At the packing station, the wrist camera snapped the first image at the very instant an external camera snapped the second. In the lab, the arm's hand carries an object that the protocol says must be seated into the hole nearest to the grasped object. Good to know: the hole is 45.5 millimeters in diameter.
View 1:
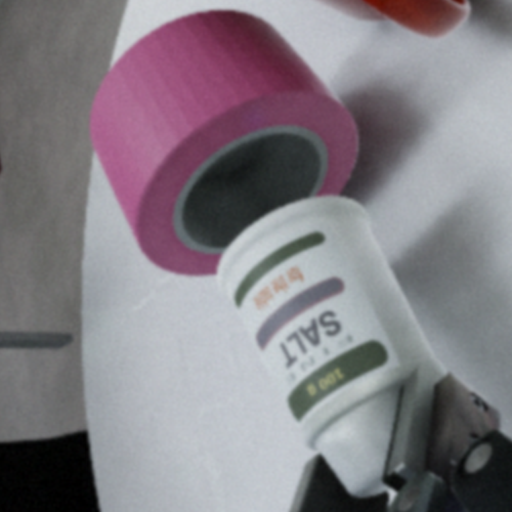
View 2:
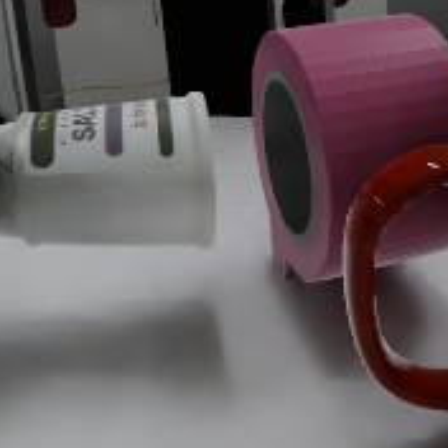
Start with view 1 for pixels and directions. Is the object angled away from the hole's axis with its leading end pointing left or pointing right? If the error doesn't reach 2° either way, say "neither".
right

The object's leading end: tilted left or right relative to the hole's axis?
right

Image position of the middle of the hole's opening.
(253, 194)

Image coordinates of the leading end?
(292, 248)

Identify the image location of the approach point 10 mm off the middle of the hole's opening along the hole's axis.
(269, 218)

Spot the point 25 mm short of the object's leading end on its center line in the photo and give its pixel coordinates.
(331, 324)

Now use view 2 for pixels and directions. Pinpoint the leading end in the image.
(208, 170)

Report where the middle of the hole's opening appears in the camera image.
(285, 157)

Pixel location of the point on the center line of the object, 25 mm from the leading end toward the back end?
(119, 177)

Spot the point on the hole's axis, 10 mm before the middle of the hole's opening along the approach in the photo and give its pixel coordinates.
(251, 163)

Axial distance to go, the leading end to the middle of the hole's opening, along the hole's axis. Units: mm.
22.7 mm

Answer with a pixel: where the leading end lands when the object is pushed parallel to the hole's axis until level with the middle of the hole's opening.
(285, 157)

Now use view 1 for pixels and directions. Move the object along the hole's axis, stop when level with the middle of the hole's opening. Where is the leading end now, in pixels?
(254, 192)
